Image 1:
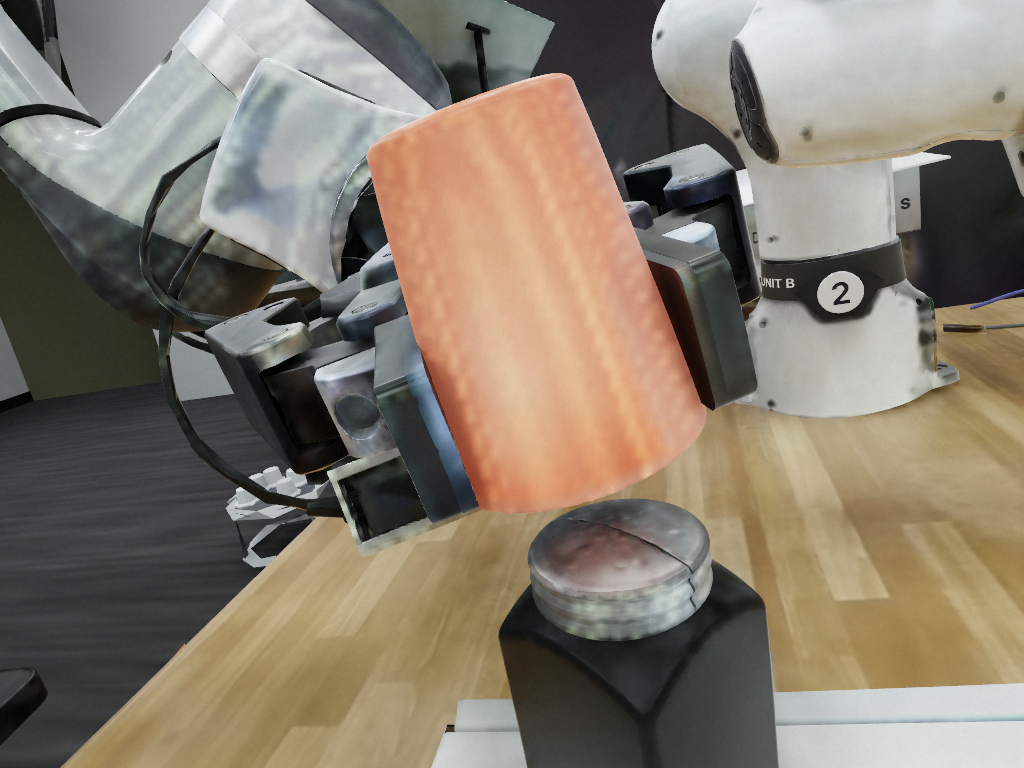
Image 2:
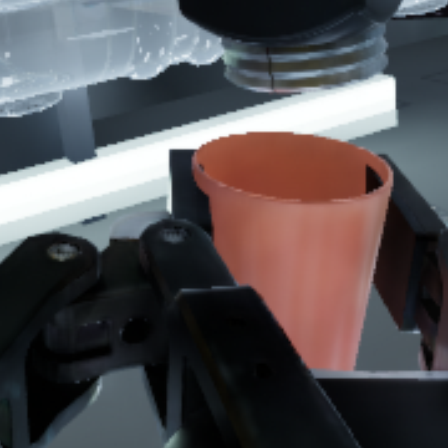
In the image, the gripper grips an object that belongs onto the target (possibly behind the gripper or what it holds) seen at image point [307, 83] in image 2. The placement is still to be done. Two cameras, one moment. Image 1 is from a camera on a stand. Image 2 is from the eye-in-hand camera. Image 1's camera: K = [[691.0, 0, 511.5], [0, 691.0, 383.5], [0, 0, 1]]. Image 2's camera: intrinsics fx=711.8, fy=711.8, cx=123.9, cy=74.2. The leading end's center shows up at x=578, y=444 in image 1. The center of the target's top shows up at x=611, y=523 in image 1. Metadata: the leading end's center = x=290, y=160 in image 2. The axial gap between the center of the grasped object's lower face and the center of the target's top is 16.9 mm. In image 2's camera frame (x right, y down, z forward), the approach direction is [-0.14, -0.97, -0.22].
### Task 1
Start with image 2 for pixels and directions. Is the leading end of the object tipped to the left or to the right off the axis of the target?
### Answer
right
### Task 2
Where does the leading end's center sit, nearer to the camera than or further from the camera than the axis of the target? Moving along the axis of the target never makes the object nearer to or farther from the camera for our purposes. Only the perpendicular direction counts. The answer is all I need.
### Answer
further
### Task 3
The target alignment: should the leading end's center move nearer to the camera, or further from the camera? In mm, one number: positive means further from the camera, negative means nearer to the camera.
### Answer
-3.2
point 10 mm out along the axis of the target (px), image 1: x=602, y=469
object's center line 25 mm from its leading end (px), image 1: x=528, y=296
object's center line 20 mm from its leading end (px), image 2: x=285, y=248
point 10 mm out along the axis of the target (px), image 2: x=311, y=131
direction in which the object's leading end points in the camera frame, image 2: [0.00, -0.97, -0.23]
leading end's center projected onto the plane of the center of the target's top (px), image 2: x=282, y=81
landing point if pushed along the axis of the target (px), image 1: x=595, y=539
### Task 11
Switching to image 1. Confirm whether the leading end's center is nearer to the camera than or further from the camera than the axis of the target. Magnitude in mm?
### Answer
nearer, 4.8 mm
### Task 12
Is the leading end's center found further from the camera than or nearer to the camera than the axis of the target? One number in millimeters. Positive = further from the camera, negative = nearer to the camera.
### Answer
-4.8
